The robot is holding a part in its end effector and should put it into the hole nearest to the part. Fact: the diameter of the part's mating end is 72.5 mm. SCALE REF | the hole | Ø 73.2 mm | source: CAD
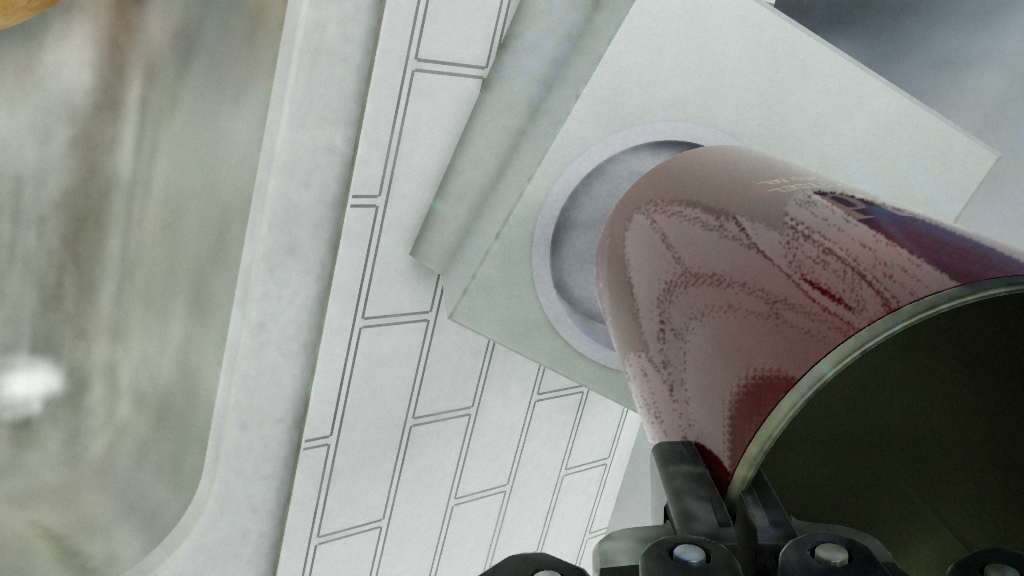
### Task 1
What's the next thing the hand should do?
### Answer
Move the part 5.1 mm to the left and 7.5 mm toward the bottom of the picture. Then guide it straight in.
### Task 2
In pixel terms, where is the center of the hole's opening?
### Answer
(662, 253)
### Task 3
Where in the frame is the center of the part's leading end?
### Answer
(711, 262)
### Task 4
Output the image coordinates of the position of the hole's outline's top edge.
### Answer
(667, 140)
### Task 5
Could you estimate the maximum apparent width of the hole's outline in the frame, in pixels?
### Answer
229 px
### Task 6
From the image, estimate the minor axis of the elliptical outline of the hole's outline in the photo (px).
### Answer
210 px
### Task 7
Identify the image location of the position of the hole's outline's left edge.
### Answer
(549, 256)
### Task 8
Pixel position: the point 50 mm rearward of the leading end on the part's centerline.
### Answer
(775, 327)
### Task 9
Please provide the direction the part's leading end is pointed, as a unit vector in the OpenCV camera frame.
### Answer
[-0.12, -0.34, 0.93]
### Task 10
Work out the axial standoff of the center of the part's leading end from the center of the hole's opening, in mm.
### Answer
35.6 mm
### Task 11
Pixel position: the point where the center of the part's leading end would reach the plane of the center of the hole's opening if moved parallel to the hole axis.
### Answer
(678, 230)
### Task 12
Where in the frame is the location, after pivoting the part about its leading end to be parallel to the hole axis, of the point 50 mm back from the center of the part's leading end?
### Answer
(772, 323)
